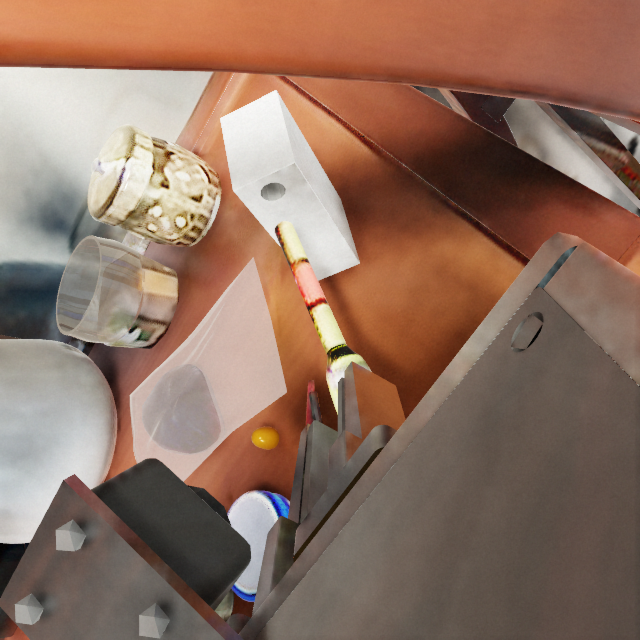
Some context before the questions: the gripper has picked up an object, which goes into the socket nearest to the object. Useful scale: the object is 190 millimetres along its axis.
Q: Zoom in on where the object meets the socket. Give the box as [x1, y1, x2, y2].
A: [190, 130, 340, 280]
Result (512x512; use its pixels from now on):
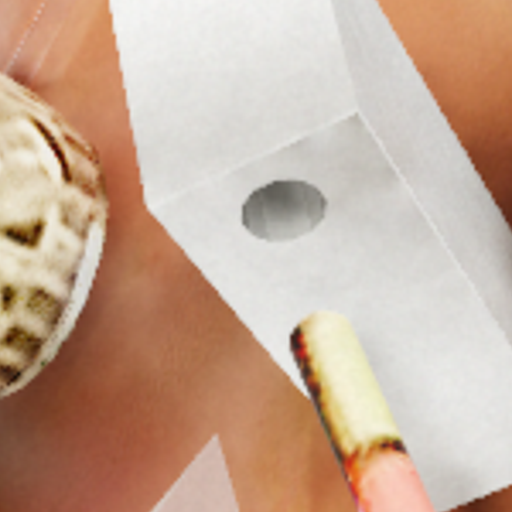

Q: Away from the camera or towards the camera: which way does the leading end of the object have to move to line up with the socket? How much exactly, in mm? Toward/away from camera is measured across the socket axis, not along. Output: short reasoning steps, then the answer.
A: Leading end at (315, 326), socket at (283, 211)
Gap along the axis ≈ 13.8 mm
Pushed straight in, it lands at (294, 231)
Its miss has a component of 21.7 px away from the camera
Scale that way ≈ 6.39 px/mm
Offset = 21.7 / 6.39 = 3.4 mm
=> 3.4 mm towards

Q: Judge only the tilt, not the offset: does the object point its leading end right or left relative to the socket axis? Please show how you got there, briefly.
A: Leading end at (315, 326)
20 mm back along its center line: (377, 468)
If it were straight, that would be at (349, 475)
The difference has a component of 29.1 px right
At about 9.86 px/mm, that's 29.1 / 9.86 = 3.0 mm
Its back end leans asin(3.0 / 20) = 9° that way, so its leading end points left
=> left
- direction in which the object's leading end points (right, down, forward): [-0.35, -0.80, 0.48]
